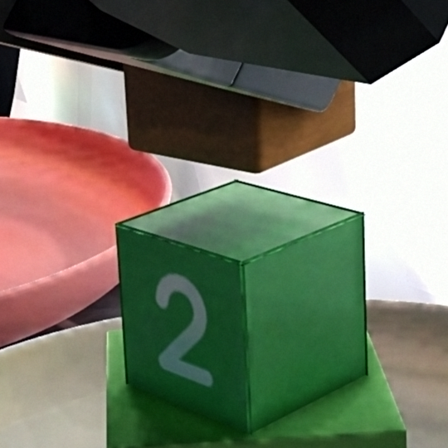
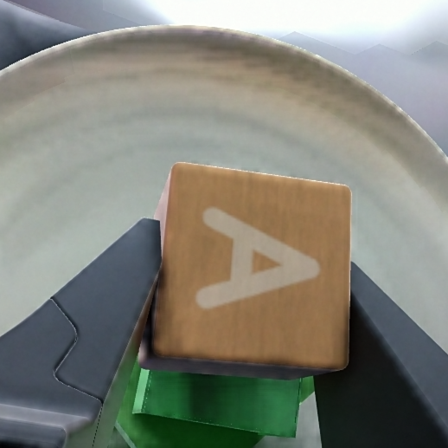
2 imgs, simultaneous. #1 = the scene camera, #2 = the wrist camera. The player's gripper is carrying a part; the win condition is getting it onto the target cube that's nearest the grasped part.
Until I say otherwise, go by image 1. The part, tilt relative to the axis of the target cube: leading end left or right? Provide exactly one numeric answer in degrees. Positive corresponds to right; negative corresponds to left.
0

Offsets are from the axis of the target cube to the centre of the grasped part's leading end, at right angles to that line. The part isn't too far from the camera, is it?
Yes, it is.

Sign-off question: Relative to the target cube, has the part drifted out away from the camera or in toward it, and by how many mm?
Out away from the camera, 8.9 mm

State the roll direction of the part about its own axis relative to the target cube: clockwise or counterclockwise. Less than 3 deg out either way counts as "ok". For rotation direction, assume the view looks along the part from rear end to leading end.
counterclockwise

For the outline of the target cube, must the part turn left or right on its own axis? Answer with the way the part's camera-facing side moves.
left

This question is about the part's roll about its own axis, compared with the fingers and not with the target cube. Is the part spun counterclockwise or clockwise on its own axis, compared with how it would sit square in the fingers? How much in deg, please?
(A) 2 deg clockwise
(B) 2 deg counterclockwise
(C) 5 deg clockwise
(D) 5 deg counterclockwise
D

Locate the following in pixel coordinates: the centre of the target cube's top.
[238, 219]

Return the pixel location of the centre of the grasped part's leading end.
[242, 142]

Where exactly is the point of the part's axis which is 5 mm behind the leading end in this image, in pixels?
[241, 115]

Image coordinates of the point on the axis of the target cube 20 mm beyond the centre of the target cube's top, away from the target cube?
[233, 107]

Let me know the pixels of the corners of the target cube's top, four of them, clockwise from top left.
[111, 225], [236, 180], [367, 213], [241, 265]

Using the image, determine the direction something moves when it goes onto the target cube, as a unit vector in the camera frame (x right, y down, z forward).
[0.07, 0.95, 0.31]

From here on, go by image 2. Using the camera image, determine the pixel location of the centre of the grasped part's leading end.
[223, 295]

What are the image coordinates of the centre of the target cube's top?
[232, 345]

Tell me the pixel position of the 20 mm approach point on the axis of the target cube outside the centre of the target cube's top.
[256, 333]

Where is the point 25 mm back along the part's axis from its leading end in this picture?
[254, 268]

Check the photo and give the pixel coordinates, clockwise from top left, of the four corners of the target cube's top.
[171, 254], [316, 284], [296, 438], [139, 412]

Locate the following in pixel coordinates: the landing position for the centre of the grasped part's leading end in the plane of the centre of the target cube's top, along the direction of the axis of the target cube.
[213, 304]

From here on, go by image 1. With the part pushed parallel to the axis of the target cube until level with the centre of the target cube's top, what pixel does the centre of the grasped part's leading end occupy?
[245, 202]
